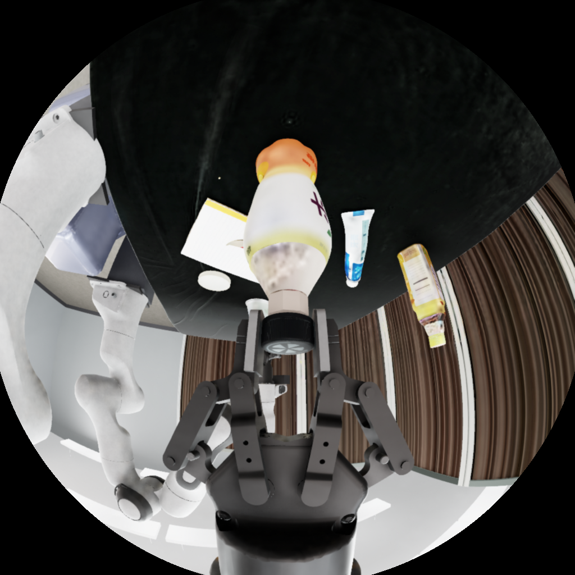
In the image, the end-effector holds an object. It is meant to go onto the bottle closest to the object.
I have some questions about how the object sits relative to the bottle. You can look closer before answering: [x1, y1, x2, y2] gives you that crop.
[230, 280, 330, 380]
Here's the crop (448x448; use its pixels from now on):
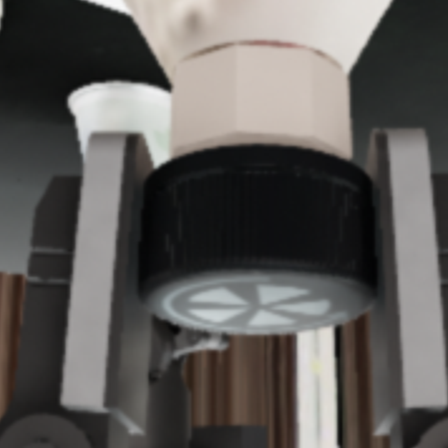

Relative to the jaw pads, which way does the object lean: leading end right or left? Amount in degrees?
0°

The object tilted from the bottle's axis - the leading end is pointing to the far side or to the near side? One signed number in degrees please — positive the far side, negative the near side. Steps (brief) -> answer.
If it were straight, the object would be seen about 73° from end-on
It's seen about 67° from end-on
Its tail end leans 73 - 67 = 6° to the near side, so its leading end points to the far side
Answer: 6

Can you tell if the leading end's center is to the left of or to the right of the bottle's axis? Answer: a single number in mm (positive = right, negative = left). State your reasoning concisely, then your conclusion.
Leading end at [258, 194], bottle at [258, 165]
Gap along the axis ≈ 4.2 mm
Pushed straight on, it lands at [258, 165]
Its miss has a component of 0.2 px left
Scale that way ≈ 7.23 px/mm
Offset = 0.2 / 7.23 = 0.0 mm
Answer: 0.0

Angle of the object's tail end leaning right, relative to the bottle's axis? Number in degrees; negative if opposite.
0

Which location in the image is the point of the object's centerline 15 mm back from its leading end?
[258, 298]

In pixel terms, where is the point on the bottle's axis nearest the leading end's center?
[258, 193]
